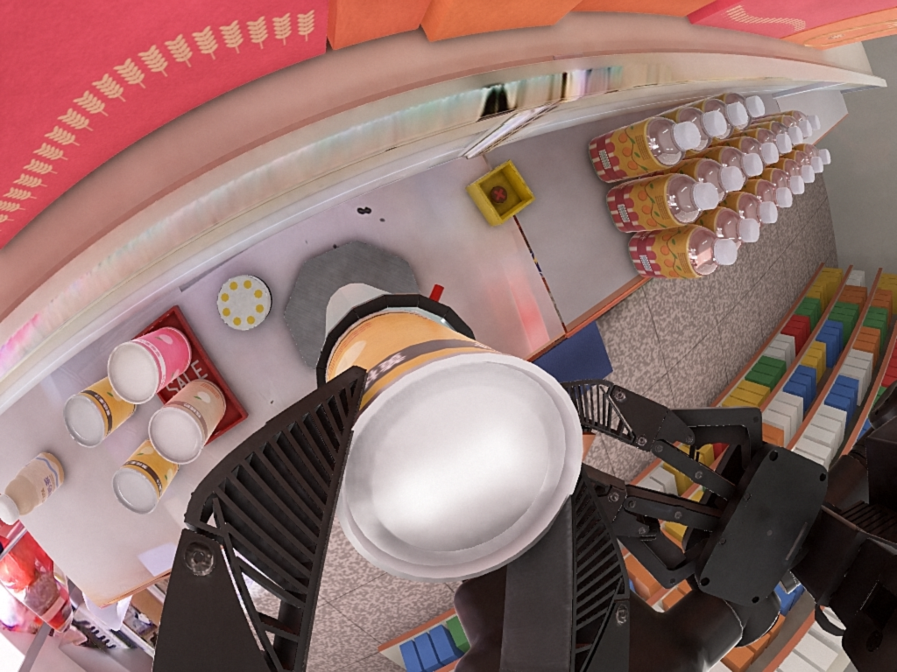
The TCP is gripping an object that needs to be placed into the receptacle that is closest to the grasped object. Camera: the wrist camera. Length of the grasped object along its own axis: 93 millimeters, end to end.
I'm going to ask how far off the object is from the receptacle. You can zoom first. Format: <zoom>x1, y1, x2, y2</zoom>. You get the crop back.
<zoom>270, 170, 620, 520</zoom>
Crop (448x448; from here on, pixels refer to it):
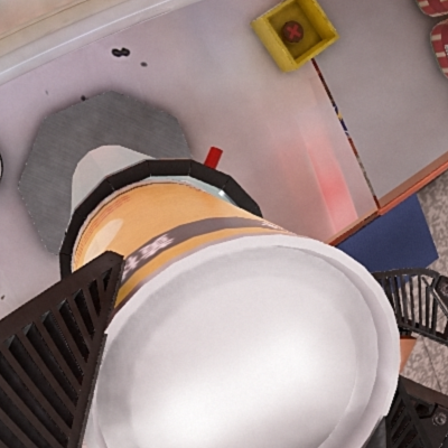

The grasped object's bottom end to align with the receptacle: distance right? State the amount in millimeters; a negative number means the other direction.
+4.3

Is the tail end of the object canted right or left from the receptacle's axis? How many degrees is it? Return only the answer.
right, 1°

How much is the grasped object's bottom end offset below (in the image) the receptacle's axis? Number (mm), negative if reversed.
-2.0
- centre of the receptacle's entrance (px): (170, 269)
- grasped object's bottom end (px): (160, 267)
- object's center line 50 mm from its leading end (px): (196, 319)
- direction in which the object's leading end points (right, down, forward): [-0.31, -0.16, 0.94]
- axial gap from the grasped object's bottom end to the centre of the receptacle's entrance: 3.5 mm
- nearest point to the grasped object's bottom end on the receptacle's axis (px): (172, 271)
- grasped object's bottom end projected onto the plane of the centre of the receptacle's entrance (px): (158, 264)
